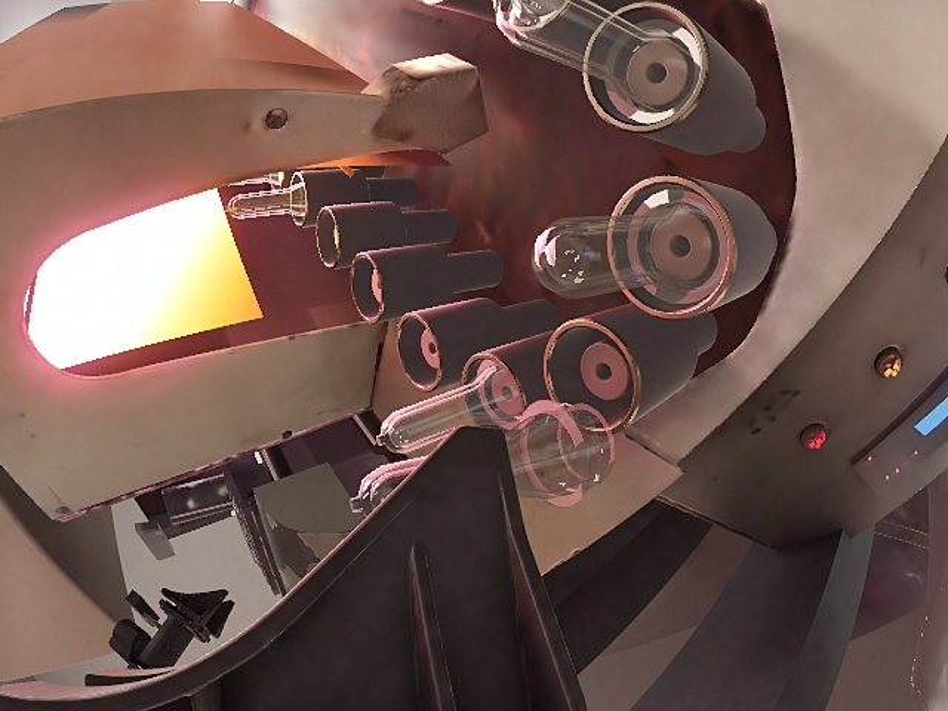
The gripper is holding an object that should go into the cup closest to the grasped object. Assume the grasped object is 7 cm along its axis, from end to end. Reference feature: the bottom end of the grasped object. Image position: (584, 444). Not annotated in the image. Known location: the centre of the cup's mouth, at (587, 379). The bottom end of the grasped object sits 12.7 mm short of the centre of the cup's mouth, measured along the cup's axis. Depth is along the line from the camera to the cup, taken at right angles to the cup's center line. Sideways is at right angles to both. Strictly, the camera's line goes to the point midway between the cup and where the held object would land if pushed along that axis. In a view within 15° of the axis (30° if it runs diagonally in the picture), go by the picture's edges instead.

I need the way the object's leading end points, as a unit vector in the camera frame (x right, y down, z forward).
[0.87, -0.11, 0.49]

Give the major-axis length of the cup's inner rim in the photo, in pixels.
106

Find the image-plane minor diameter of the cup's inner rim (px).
80

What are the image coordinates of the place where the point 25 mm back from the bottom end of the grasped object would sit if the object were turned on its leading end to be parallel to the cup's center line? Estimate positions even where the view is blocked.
(526, 478)

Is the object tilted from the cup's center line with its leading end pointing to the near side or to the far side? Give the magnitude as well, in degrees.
4 degrees to the near side

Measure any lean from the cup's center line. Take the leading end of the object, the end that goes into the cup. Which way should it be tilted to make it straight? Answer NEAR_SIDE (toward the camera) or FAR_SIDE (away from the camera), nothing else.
FAR_SIDE

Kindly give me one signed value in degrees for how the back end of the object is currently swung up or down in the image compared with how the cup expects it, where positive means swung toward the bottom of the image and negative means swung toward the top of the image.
-10°

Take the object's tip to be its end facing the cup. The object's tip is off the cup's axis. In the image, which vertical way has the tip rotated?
Down

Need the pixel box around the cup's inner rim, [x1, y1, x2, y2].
[548, 327, 632, 429]

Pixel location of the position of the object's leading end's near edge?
(611, 431)

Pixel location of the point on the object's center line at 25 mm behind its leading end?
(516, 464)
